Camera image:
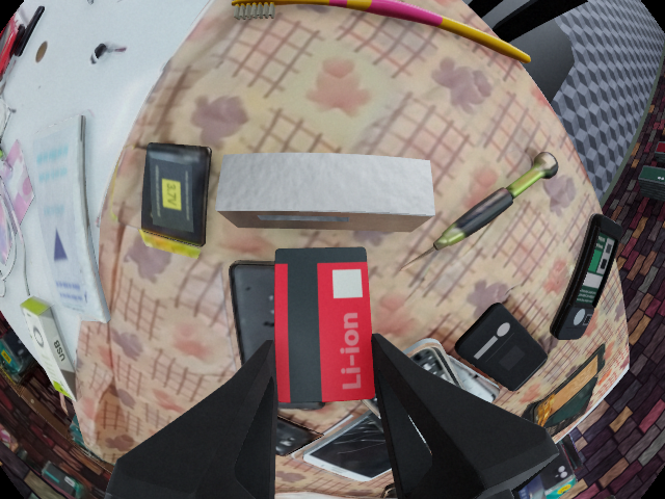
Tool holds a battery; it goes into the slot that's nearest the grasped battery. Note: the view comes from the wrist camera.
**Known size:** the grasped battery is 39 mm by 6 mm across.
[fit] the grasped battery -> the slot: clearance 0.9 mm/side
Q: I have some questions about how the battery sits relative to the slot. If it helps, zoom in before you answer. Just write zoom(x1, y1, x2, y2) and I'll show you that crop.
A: zoom(120, 110, 450, 440)
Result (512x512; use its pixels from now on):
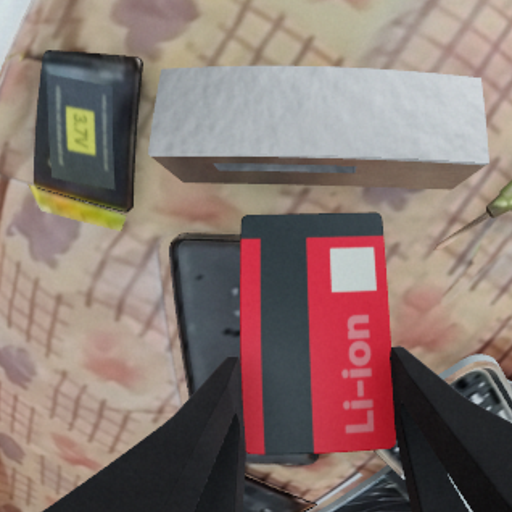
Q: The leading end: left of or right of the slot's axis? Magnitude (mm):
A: right, 8.1 mm
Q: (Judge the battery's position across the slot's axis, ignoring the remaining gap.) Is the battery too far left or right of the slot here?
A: right
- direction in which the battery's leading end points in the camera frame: [-0.04, -0.95, 0.32]
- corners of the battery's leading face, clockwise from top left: (241, 214), (381, 211), (378, 218), (244, 221)
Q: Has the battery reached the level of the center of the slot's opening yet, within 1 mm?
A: no
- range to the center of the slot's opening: 12.2 cm
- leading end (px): (311, 216)
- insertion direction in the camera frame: [0.02, -0.99, 0.16]
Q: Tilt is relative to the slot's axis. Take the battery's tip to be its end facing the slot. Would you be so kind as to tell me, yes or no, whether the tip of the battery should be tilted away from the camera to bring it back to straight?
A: No
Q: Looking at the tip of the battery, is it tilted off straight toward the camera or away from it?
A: Away
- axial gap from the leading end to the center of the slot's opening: 13.8 mm
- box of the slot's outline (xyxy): [212, 163, 357, 173]
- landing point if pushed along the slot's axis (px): (312, 168)
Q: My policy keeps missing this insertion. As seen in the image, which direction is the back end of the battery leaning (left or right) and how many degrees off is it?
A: Right, 3 degrees
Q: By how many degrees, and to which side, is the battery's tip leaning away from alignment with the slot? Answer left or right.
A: 3 degrees, left
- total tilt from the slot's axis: 10°
